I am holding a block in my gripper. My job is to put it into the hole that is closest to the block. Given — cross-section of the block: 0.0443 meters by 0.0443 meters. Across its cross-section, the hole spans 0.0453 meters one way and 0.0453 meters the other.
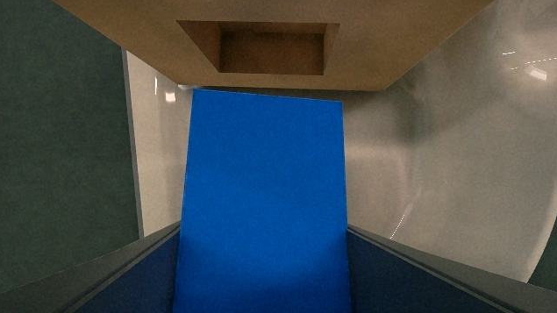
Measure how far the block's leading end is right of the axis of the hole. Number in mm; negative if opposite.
0.3
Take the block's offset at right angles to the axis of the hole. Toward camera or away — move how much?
4.5 mm toward the camera.
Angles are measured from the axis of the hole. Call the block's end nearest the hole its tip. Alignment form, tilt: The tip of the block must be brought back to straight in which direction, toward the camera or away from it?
The tip must be brought back 12° toward the camera.
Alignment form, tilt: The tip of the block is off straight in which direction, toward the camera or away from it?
The tip is off straight by 12° away from the camera.
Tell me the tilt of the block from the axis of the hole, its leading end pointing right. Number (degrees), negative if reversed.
-1
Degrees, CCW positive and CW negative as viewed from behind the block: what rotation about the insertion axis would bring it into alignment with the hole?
12°
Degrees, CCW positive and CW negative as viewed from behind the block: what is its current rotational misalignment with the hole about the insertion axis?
-12°
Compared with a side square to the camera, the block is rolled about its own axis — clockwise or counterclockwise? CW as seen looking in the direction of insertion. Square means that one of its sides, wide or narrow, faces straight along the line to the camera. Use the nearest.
Clockwise
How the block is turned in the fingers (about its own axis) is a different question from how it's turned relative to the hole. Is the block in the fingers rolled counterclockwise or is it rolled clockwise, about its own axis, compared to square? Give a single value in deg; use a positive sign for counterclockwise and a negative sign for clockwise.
-3
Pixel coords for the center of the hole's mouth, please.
(265, 53)
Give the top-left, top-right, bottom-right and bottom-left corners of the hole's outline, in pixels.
(175, 20), (340, 23), (323, 75), (219, 72)
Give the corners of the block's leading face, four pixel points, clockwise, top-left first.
(192, 88), (343, 101), (305, 141), (205, 135)
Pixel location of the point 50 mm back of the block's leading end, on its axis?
(258, 266)
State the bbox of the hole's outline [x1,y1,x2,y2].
[175, 20, 340, 75]
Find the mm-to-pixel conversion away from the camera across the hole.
1.1
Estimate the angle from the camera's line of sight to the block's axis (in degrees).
69°
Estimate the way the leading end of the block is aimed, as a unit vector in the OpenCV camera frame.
[0.01, -0.97, 0.24]
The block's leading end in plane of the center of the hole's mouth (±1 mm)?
No
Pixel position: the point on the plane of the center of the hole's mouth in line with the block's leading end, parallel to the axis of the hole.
(265, 58)
